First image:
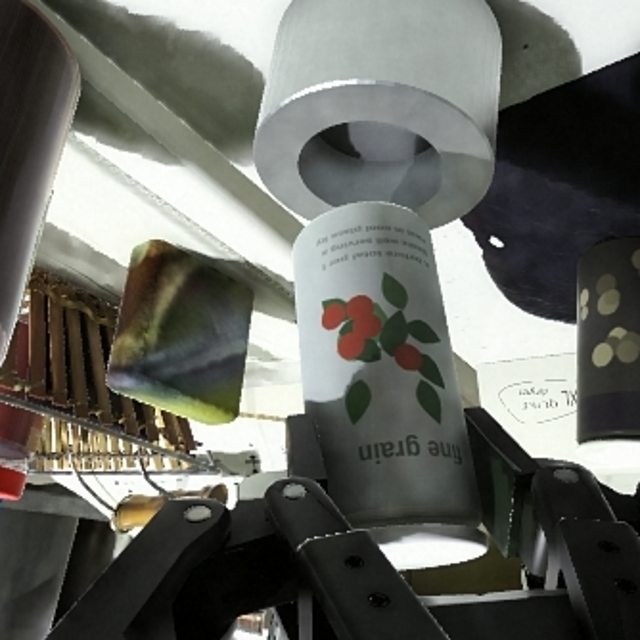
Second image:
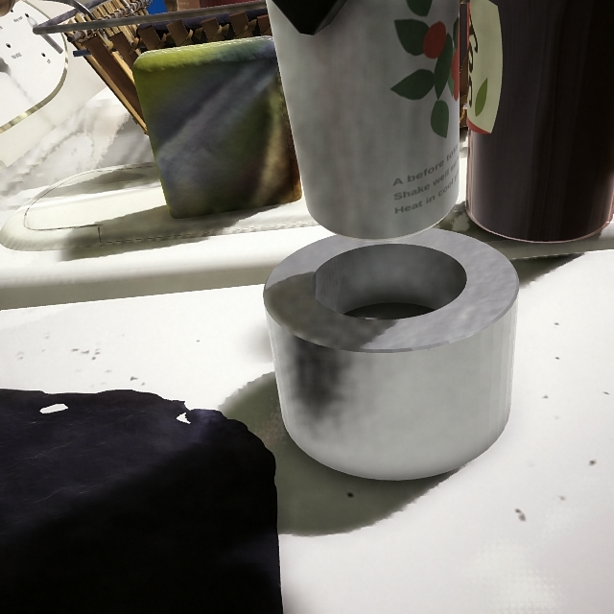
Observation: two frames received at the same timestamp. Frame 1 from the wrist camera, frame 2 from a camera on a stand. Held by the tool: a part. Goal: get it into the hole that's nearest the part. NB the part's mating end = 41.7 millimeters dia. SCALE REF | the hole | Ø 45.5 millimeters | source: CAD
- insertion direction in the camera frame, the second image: [0.11, 0.85, 0.51]
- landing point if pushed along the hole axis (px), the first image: (370, 174)
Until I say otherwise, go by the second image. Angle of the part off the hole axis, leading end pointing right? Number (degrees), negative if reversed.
1.7
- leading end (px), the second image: (381, 198)
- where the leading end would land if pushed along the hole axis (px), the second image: (385, 278)
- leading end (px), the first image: (360, 243)
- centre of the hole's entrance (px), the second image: (387, 278)
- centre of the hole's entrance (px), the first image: (369, 173)
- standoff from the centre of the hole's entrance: 25.1 mm
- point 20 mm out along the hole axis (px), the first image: (362, 228)
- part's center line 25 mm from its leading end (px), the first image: (368, 316)
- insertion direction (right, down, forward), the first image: [0.15, -0.94, 0.32]
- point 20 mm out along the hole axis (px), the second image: (384, 215)
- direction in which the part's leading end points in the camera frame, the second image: [0.15, 0.71, 0.68]
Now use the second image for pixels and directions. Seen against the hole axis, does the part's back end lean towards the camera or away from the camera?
towards
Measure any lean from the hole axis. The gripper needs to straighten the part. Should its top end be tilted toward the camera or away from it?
away
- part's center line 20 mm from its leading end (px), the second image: (376, 132)
